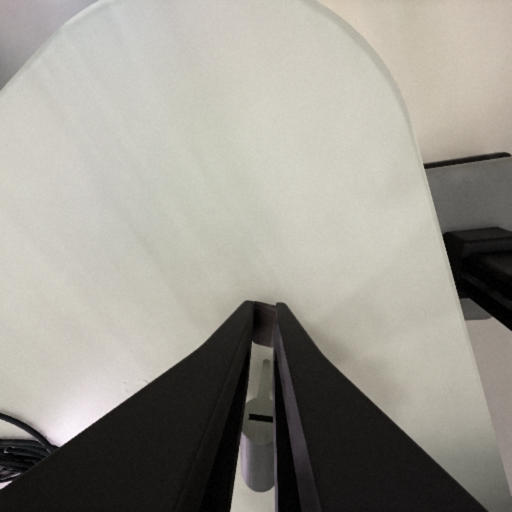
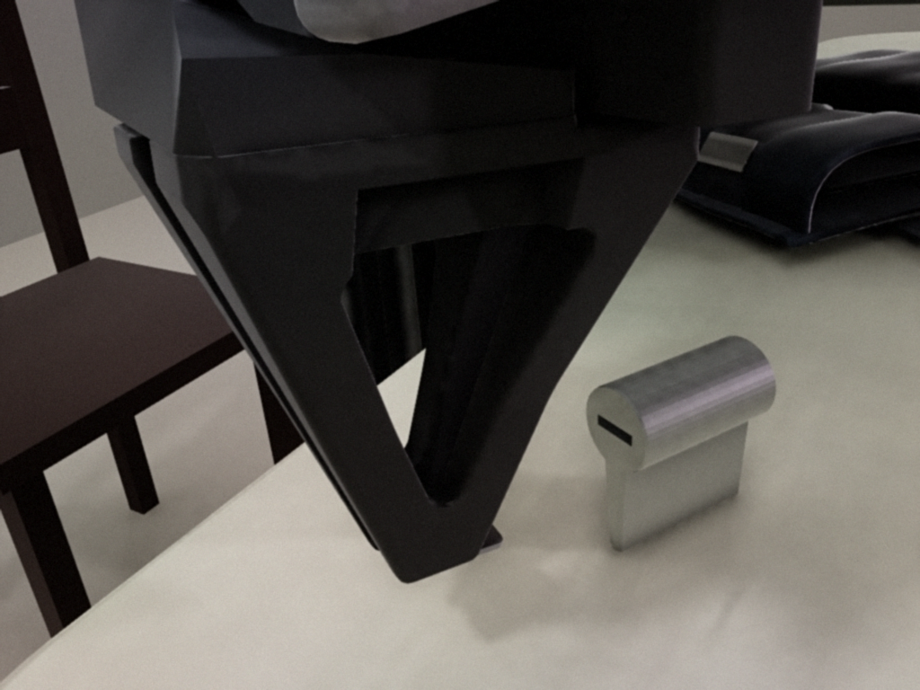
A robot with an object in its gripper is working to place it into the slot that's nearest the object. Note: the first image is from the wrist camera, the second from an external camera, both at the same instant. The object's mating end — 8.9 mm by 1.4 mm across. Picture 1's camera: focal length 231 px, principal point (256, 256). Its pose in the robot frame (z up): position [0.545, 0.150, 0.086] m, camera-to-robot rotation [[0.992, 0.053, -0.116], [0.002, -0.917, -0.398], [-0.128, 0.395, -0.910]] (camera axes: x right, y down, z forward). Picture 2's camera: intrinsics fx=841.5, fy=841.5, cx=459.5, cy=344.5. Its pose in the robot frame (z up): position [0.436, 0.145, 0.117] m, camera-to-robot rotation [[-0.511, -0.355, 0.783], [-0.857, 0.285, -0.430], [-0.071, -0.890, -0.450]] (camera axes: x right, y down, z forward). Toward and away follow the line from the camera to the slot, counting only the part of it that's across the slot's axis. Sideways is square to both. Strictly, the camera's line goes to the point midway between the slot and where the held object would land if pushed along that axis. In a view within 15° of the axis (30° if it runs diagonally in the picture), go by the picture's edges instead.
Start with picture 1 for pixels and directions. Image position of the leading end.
(263, 344)
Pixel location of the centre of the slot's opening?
(261, 418)
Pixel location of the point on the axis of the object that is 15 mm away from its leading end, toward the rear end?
(264, 315)
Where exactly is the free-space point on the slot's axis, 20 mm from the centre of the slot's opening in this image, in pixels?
(261, 382)
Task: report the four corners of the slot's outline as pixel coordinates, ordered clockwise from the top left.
(249, 413), (274, 416), (273, 422), (248, 419)
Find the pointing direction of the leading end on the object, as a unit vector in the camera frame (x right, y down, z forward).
[0.00, 0.86, 0.52]
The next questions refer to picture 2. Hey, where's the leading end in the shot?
(493, 527)
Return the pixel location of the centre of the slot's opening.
(614, 430)
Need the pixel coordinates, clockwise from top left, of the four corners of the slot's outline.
(597, 414), (632, 436), (631, 446), (597, 424)
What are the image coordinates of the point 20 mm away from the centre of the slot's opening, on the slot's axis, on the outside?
(527, 466)
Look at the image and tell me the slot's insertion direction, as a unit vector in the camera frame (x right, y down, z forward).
[0.86, -0.29, 0.43]
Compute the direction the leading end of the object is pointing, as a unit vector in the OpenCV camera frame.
[0.87, -0.16, 0.47]
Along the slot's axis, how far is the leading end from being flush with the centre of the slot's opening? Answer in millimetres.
28.3 mm
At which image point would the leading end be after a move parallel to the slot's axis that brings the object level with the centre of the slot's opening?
(615, 472)
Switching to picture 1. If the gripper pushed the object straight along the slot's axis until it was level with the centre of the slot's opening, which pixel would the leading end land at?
(262, 395)
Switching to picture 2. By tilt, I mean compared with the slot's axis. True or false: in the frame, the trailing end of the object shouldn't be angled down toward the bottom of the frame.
False
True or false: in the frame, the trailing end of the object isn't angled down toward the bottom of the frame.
True
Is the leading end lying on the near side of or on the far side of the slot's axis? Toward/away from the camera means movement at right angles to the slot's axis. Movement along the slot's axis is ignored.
far side
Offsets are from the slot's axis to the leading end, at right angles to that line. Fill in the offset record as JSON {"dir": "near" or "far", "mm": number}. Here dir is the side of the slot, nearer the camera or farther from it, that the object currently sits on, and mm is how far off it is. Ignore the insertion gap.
{"dir": "far", "mm": 5.8}
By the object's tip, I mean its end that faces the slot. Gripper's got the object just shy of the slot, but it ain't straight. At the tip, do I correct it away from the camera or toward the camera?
Toward
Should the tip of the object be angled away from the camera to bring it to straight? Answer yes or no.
no
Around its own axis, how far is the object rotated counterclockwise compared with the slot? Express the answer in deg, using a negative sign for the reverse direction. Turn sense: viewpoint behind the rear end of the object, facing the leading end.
-13
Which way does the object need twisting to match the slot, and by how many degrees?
Counterclockwise, 13°
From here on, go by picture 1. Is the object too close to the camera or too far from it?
Too far
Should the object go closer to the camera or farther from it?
Closer
